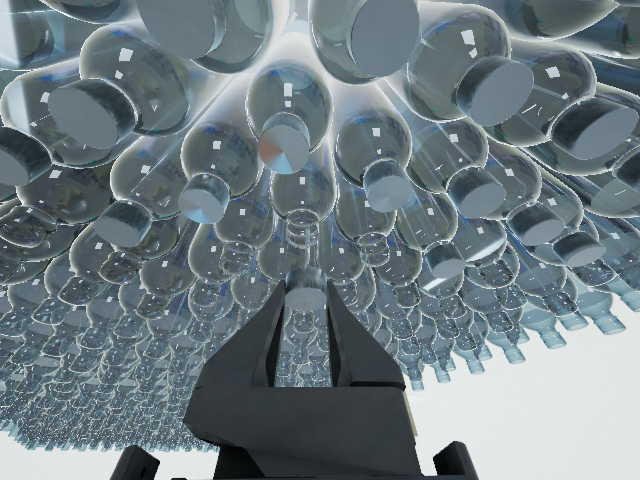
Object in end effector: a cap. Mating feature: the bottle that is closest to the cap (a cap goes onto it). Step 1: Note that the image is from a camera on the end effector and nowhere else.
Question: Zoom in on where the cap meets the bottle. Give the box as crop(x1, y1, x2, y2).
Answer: crop(230, 180, 370, 320)
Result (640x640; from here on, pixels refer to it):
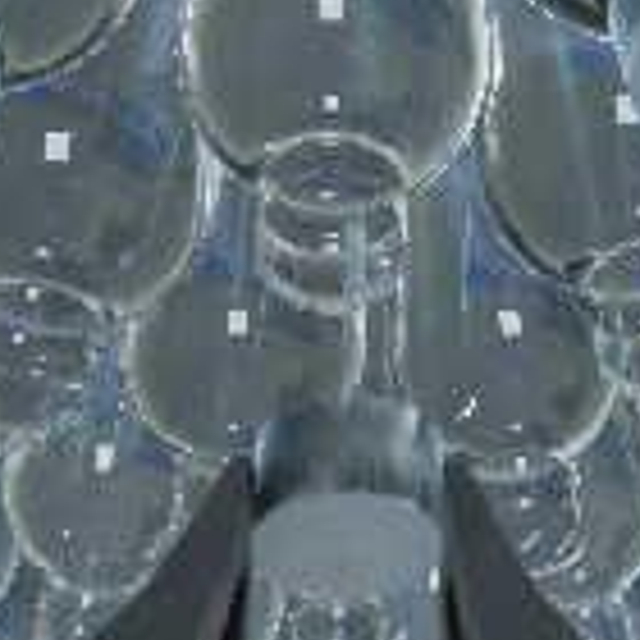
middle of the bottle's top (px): [329, 263]
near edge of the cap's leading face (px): [351, 392]
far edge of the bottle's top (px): [329, 314]
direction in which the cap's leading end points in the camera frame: [-0.02, -0.71, 0.71]
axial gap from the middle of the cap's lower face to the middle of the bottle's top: 31 mm
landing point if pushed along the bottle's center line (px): [350, 300]

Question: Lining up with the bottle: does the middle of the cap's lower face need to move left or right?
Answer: left

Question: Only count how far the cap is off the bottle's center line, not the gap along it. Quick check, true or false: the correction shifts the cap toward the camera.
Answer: True

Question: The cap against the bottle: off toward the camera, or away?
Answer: away
